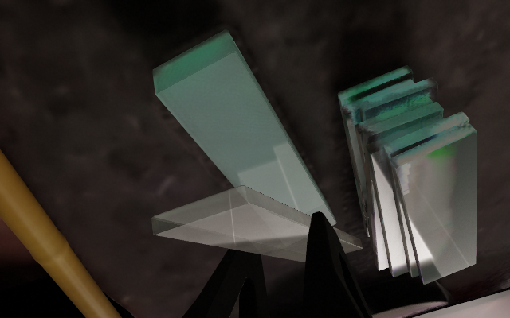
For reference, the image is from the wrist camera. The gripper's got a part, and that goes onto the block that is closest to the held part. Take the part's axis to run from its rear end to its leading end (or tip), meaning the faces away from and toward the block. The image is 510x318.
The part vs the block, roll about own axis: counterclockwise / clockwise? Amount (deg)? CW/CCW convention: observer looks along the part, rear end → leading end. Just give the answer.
Counterclockwise, 7 degrees
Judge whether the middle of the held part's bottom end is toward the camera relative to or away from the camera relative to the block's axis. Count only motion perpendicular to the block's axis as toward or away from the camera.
Toward
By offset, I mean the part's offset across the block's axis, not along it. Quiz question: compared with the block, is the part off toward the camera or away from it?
Toward it
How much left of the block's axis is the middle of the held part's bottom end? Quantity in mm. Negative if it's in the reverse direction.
0.3
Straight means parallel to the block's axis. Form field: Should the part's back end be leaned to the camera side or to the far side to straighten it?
The back end should be leaned 20° to the camera side.
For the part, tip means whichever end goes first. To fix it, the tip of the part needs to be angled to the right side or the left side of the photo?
It needs to be angled to the left side.
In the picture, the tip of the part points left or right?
right
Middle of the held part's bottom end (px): [285, 230]
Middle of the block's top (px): [266, 173]
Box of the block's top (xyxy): [152, 48, 338, 247]
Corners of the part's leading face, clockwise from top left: [149, 216], [243, 183], [360, 238], [306, 253]
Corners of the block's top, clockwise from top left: [152, 93], [235, 48], [338, 223], [285, 247]
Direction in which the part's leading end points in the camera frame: [-0.19, -0.91, 0.38]
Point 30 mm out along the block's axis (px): [286, 231]
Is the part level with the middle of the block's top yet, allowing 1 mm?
No
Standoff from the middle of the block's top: 32.0 mm
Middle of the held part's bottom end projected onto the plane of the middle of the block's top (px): [264, 168]
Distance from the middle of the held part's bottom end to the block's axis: 3.7 mm
